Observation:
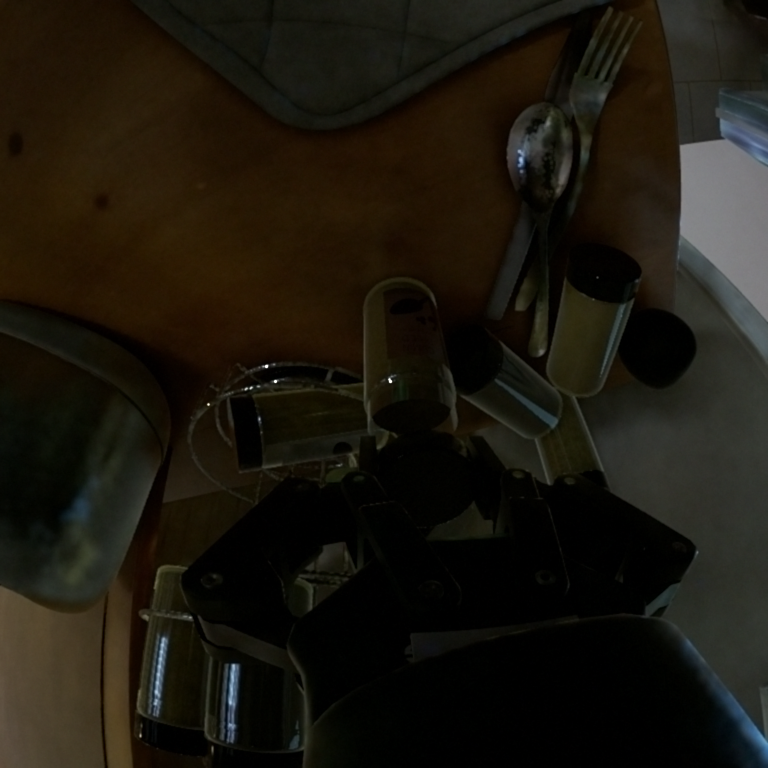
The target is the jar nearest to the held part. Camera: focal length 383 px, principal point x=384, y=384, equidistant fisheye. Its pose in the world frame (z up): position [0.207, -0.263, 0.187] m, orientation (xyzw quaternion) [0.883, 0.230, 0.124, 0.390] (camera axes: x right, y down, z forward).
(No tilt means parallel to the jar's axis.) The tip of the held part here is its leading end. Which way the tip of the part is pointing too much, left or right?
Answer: It points too much to the left.

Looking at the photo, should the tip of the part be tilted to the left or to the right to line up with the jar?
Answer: To the right.

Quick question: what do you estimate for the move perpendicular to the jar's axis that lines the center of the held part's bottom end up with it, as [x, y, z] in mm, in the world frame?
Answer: [-7.1, 5.3, 0.0]

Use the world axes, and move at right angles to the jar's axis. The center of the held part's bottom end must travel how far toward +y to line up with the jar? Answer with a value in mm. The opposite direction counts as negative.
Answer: 5.3

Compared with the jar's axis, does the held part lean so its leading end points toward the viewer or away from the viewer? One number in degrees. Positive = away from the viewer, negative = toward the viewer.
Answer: 22

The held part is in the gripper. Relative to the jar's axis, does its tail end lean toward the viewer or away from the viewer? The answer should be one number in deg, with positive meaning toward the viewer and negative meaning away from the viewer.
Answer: 22

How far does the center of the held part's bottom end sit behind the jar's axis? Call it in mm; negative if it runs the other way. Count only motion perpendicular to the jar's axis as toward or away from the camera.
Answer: 8.5

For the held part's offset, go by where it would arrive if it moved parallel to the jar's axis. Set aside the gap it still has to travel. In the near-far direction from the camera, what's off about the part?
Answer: It's too far from the camera.

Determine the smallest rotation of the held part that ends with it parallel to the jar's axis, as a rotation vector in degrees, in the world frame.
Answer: [19, 11, 0]
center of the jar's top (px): x=411, y=411
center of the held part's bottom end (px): x=423, y=471
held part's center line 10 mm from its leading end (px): x=426, y=486
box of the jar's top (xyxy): [370, 384, 451, 434]
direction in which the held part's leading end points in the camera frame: [-0.03, -0.44, 0.90]
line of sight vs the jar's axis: 53°
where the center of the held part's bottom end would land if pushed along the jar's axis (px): x=417, y=421
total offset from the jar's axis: 8.9 mm
